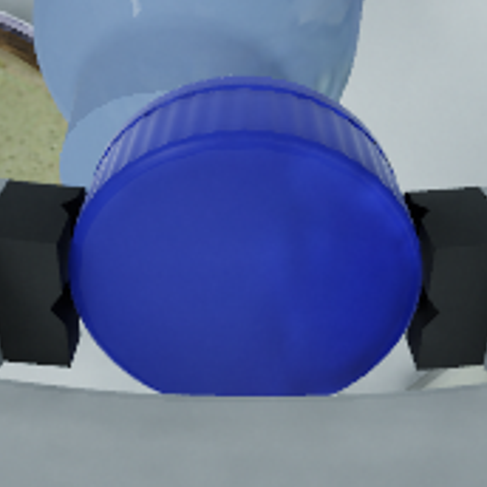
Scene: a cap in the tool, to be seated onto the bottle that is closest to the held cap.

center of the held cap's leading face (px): (244, 217)
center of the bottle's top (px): (181, 188)
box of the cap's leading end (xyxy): [93, 74, 397, 336]
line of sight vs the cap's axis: 29 deg
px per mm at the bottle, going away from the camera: 5.0
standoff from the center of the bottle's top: 7.4 mm
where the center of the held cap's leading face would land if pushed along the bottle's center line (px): (243, 180)
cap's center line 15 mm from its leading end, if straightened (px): (246, 307)
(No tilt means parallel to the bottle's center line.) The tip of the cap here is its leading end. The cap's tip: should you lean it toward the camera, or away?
toward
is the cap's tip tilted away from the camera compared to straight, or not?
yes
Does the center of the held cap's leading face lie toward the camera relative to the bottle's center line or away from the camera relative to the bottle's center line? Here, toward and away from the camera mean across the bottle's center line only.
toward
